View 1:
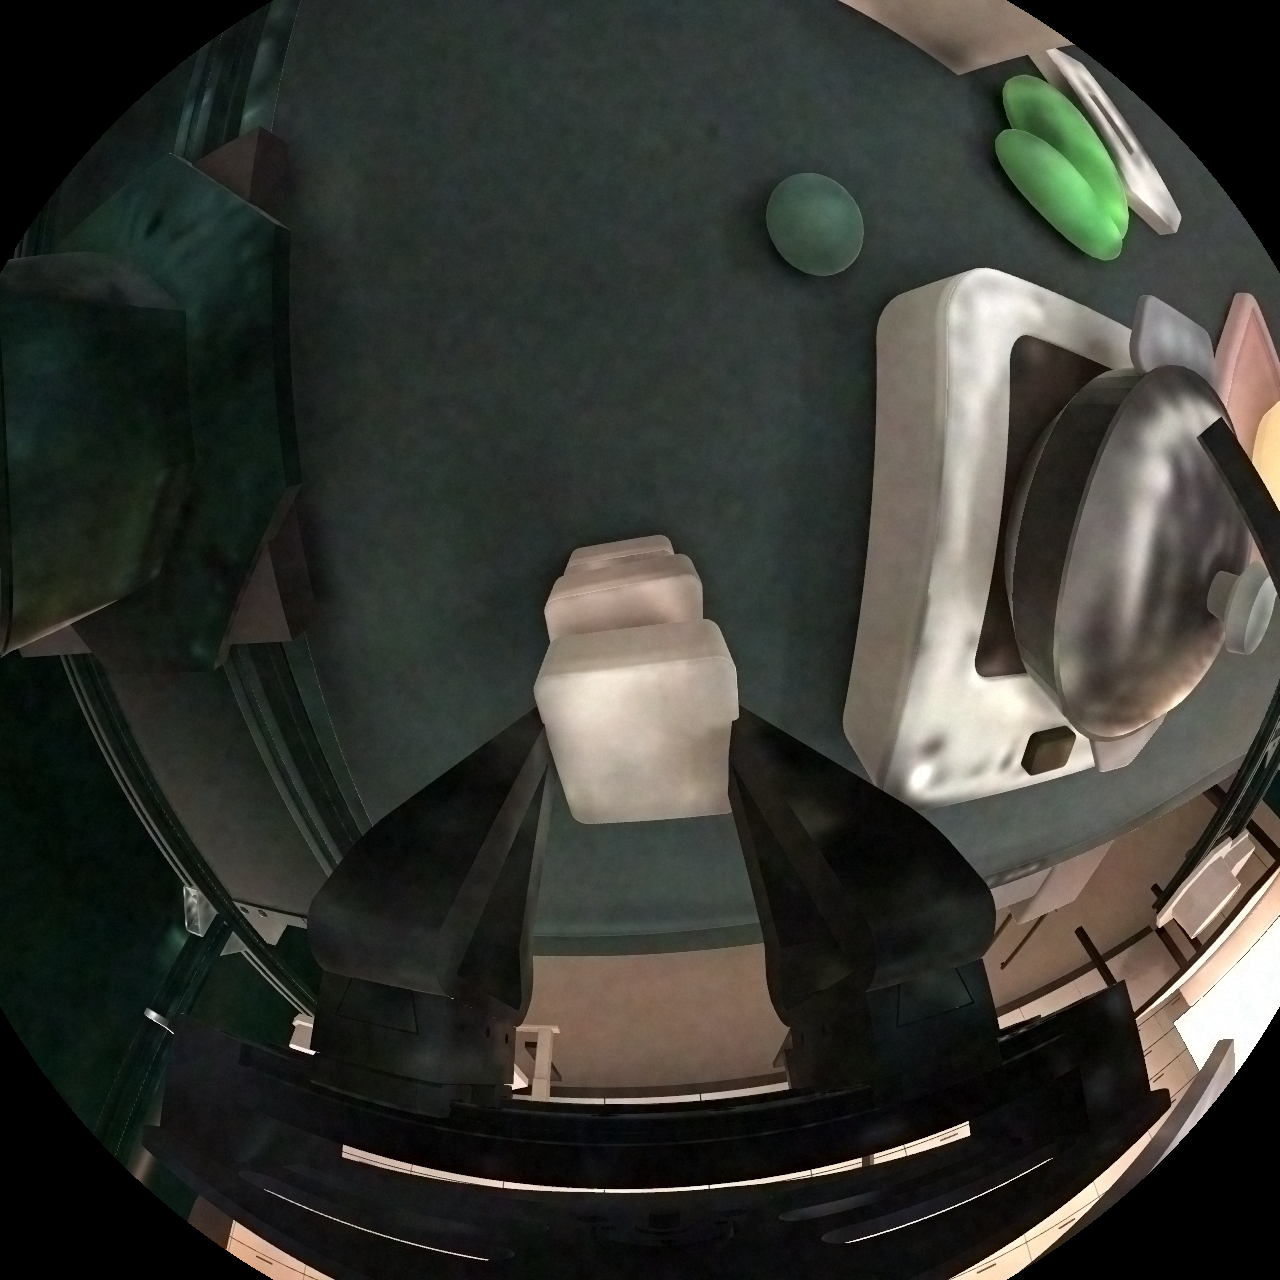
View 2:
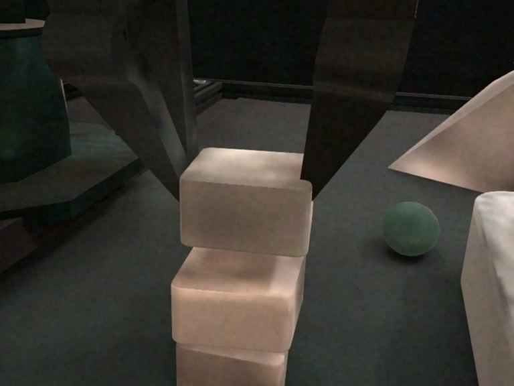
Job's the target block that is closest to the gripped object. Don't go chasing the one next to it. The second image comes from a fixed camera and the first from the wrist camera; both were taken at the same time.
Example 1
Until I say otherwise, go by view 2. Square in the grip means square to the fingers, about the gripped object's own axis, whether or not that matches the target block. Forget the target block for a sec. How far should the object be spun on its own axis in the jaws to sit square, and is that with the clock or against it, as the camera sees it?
7 degrees with the clock
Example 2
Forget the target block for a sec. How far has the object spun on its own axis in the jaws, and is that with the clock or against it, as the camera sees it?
7 degrees against the clock
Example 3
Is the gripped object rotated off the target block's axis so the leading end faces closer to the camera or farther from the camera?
closer
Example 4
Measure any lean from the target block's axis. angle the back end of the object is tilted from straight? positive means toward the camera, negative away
-2°
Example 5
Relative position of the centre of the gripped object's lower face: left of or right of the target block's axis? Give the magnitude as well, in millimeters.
right, 2 mm
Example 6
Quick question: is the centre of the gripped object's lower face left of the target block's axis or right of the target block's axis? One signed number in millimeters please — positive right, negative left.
2
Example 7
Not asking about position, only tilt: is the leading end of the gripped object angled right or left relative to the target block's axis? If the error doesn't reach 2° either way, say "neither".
neither
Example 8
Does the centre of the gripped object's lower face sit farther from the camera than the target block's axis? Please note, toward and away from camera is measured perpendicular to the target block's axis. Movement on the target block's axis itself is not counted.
no
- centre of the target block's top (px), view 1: (629, 655)
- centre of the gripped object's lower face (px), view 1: (643, 702)
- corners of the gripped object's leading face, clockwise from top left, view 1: (545, 637), (718, 613), (729, 758), (580, 777)
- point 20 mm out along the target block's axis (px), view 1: (630, 694)
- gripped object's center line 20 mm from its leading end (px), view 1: (645, 750)
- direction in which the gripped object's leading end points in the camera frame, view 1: [-0.01, -0.39, 0.92]
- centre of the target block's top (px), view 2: (243, 262)
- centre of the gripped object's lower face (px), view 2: (249, 229)
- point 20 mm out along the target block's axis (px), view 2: (244, 208)
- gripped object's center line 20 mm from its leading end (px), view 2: (250, 170)
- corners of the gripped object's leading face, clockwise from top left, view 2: (202, 204), (312, 212), (307, 259), (173, 248)
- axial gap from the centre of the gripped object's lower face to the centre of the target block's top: 15 mm
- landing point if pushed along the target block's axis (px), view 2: (247, 270)
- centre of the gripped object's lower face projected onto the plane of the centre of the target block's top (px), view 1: (641, 673)
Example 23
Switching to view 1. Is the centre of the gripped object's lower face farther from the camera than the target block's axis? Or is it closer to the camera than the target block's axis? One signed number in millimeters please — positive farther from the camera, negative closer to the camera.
5
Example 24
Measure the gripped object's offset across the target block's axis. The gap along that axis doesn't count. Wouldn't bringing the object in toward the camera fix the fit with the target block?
Yes
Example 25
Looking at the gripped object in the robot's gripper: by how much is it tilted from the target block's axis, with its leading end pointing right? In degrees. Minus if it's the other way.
1
